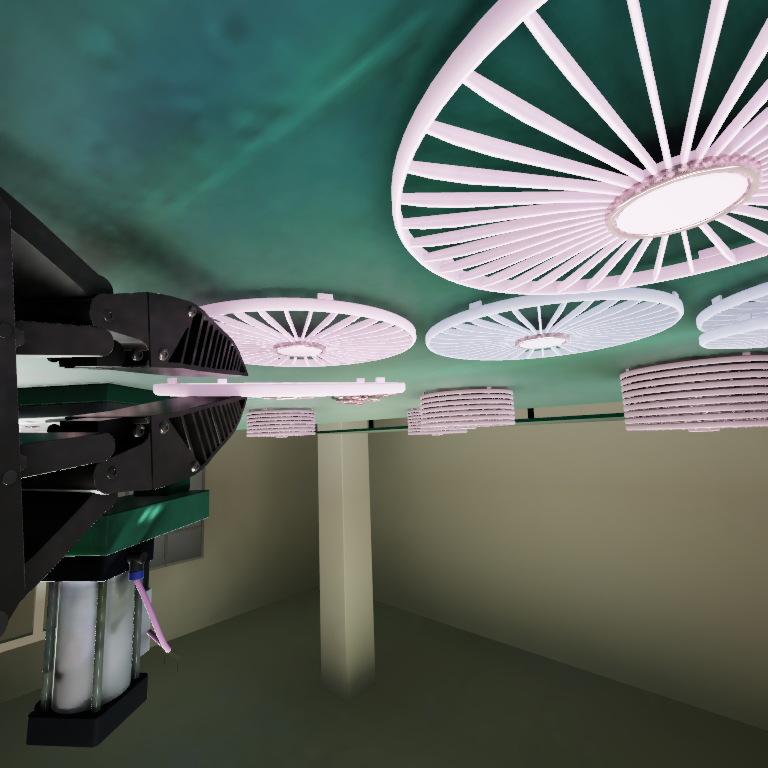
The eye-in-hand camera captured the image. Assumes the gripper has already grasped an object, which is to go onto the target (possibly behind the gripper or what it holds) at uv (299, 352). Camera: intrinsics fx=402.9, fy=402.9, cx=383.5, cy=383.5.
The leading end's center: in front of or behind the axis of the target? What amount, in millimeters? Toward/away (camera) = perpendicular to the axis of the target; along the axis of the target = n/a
Unclear from this view: somewhere between 1 mm in front and 12 mm behind. I'd look again from closer, or from another side.

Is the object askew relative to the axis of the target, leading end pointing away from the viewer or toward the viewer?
toward

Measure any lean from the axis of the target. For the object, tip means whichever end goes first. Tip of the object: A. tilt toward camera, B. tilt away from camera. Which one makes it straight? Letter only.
B

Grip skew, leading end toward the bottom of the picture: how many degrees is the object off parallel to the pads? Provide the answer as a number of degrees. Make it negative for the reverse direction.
-89.1

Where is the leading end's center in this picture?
(288, 378)

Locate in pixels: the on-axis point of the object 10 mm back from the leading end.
(288, 394)

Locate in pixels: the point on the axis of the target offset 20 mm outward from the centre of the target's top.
(300, 385)

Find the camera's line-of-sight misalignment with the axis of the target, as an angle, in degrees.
77.7

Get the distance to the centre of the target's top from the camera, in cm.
25.1 cm

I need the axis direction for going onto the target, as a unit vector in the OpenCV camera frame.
[-0.04, -0.99, 0.13]

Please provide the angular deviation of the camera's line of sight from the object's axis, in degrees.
89.6

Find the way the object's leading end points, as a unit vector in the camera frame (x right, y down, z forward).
[0.00, -1.00, -0.01]

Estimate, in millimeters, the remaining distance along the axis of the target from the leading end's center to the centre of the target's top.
15 mm

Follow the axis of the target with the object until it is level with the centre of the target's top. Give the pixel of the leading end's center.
(287, 353)
